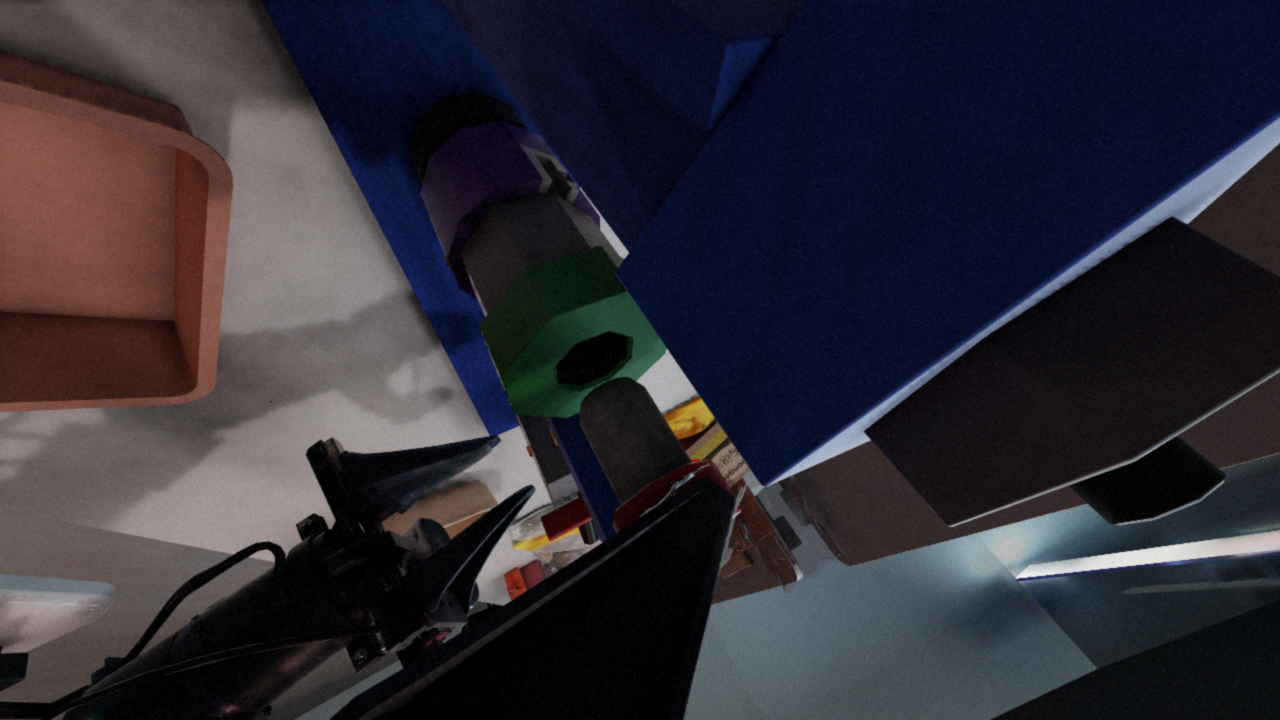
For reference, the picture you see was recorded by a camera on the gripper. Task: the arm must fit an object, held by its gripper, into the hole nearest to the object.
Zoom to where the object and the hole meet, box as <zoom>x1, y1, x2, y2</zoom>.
<zoom>480, 270, 720, 510</zoom>
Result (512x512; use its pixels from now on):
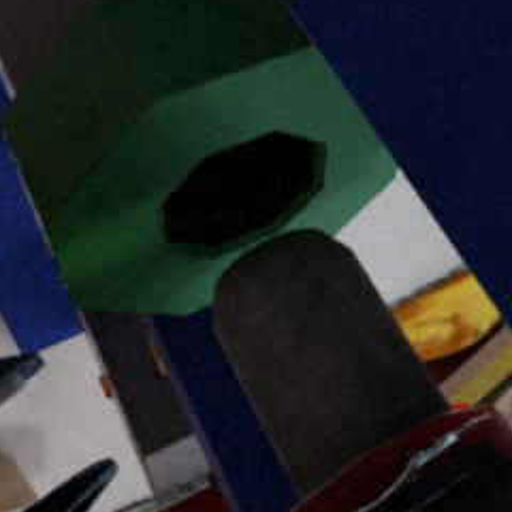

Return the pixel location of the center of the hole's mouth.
(244, 196)

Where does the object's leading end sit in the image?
(271, 268)

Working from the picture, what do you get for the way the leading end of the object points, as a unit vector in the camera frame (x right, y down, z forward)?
[-0.48, -0.75, 0.45]

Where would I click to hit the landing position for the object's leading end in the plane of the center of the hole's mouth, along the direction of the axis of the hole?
(237, 208)

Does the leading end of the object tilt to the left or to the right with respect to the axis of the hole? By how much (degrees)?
0 degrees

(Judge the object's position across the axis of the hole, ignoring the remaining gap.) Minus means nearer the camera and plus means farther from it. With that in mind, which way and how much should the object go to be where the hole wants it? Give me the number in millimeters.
-2 mm

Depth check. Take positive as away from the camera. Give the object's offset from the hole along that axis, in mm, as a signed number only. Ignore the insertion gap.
+2
